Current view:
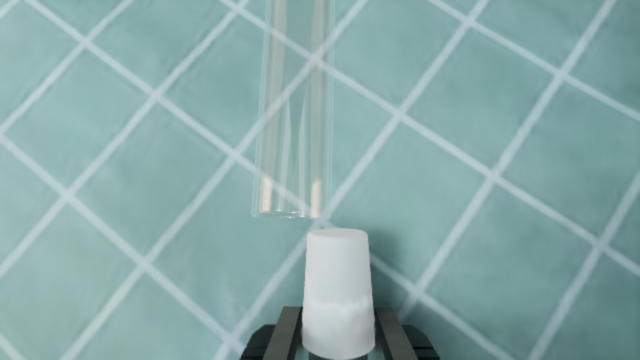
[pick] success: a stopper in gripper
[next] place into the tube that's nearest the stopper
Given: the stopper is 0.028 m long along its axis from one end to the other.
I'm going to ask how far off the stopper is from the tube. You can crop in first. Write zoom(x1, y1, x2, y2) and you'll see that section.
zoom(220, 110, 470, 360)
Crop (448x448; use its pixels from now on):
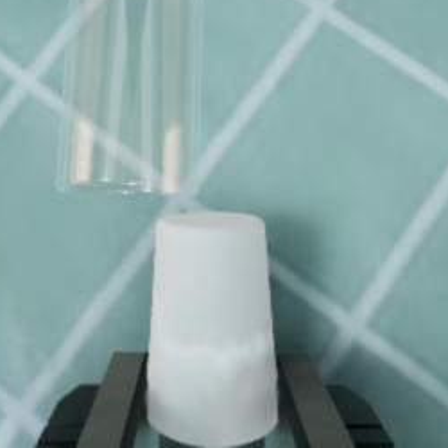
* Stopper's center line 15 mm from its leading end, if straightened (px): [208, 325]

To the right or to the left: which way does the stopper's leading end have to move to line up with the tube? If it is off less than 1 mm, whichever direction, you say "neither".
Left

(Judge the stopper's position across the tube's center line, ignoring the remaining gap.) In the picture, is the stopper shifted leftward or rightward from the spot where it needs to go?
It's shifted rightward.
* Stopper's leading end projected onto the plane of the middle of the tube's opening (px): [210, 196]

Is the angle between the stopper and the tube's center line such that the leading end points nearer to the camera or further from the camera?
Nearer

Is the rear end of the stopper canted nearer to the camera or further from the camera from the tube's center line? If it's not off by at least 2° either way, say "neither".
Further
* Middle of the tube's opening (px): [128, 191]
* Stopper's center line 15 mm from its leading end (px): [211, 320]
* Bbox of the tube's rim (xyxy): [62, 186, 192, 195]
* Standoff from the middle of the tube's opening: 3.3 mm

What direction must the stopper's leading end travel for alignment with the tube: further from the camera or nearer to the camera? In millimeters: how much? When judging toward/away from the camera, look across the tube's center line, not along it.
Can't tell exactly from this view: somewhere between 11.0 mm nearer and 1.0 mm nearer. I'd look again from closer, or from another side.
